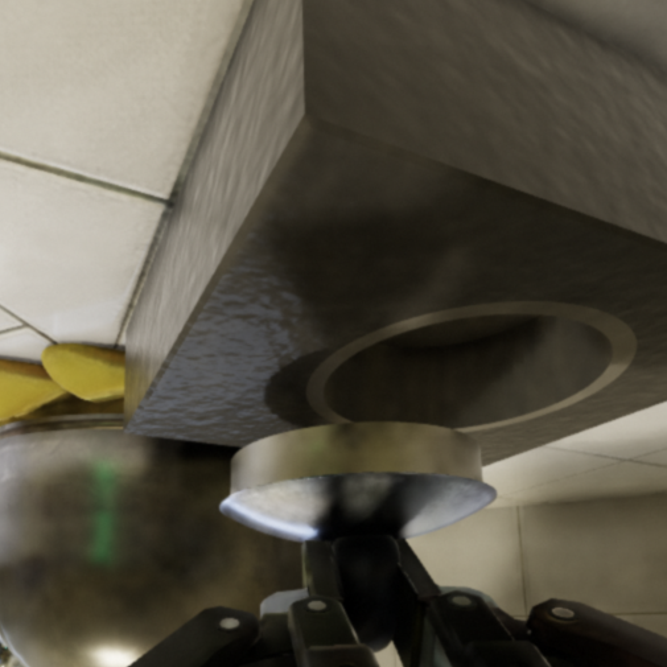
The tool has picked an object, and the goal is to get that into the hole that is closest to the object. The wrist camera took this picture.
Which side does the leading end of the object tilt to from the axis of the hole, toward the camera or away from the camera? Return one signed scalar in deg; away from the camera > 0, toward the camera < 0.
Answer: -1
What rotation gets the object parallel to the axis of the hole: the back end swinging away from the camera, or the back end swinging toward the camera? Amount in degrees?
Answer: Toward, 1°
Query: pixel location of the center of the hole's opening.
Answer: (457, 385)
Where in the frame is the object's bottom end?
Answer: (351, 462)
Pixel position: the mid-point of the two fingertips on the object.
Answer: (352, 571)
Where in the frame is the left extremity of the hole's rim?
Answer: (324, 399)
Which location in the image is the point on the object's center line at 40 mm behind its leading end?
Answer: (355, 604)
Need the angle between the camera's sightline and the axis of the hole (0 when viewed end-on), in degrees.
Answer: 68°
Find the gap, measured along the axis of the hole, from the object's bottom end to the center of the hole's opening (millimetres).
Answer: 22.1 mm
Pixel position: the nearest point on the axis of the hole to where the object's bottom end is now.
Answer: (461, 460)
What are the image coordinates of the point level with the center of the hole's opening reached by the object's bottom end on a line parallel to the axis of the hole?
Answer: (348, 388)
